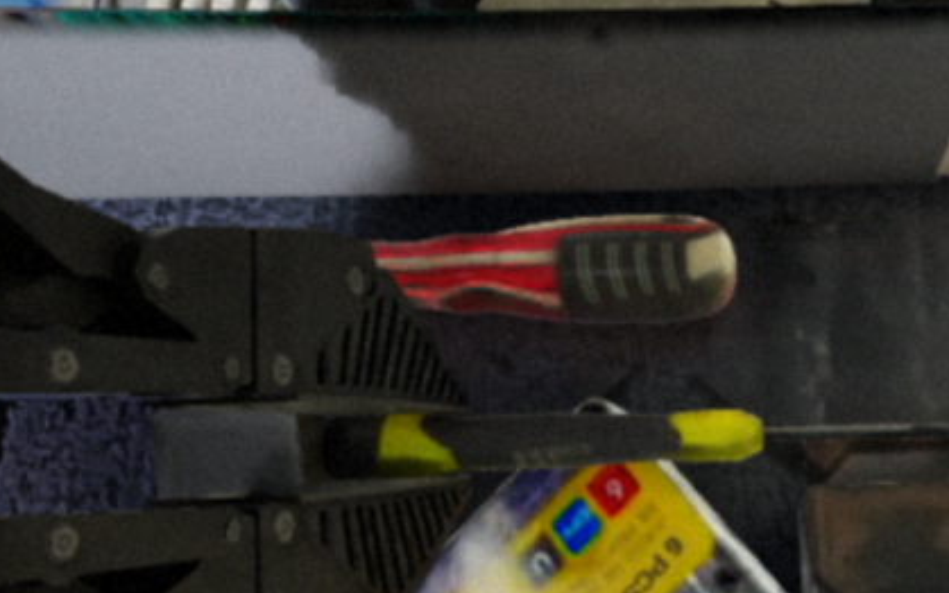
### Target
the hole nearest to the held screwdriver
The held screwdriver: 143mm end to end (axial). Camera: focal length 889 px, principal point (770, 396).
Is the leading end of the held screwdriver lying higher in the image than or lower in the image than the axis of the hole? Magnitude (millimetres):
0 mm
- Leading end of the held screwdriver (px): (334, 448)
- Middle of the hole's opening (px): (337, 447)
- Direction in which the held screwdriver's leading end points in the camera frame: [-1.00, 0.03, -0.05]
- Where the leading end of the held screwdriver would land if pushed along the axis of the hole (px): (331, 448)
